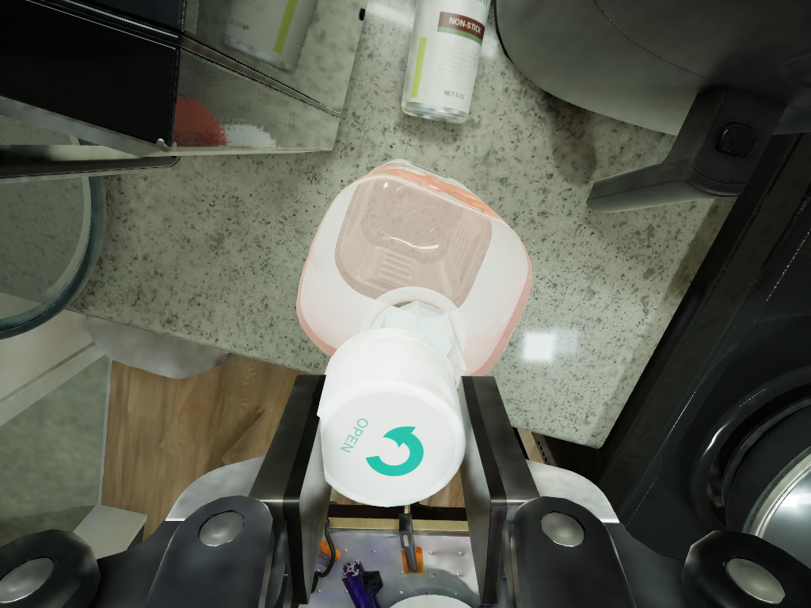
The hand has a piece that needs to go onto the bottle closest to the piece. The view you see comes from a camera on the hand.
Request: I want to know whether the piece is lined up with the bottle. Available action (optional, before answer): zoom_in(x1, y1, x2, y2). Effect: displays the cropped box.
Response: zoom_in(280, 240, 540, 500)
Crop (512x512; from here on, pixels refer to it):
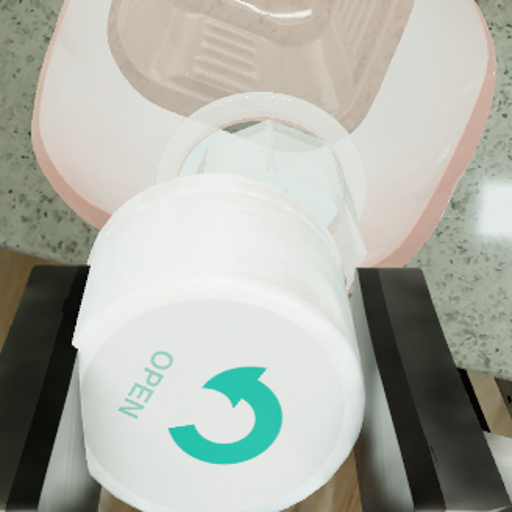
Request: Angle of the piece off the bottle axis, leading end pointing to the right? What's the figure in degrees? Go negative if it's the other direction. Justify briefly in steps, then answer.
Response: Leading end at [215, 286]
20 mm back along its center line: [210, 391]
If it were straight, that would be at [206, 389]
The difference has a component of 3.8 px to the right
At about 10.13 px/mm, that's 3.8 / 10.13 = 0.4 mm
Its rear end leans asin(0.4 / 20) = 1° that way, so its leading end points to the left
Answer: -1
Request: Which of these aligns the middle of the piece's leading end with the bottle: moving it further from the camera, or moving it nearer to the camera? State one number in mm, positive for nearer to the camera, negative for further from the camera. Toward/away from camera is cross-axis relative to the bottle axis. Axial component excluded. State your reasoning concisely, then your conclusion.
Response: Leading end at [215, 286], bottle at [271, 253]
Gap along the axis ≈ 10.0 mm
Pushed straight on, it lands at [219, 247]
Its miss has a component of 5.6 px nearer to the camera
Scale that way ≈ 6.74 px/mm
Offset = 5.6 / 6.74 = 0.8 mm
Answer: -0.8
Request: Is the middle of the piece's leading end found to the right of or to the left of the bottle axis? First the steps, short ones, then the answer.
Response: Leading end at [215, 286], bottle at [271, 253]
Gap along the axis ≈ 10.0 mm
Pushed straight on, it lands at [219, 247]
Its miss has a component of 52.8 px to the left
Scale that way ≈ 7.58 px/mm
Offset = 52.8 / 7.58 = 7.0 mm
Answer: left
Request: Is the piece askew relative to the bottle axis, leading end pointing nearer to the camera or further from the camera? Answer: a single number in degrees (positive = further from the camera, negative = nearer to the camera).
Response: -1
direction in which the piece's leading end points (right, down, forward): [-0.01, -0.35, 0.94]
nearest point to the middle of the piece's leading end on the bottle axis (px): [273, 293]
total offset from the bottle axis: 7.0 mm
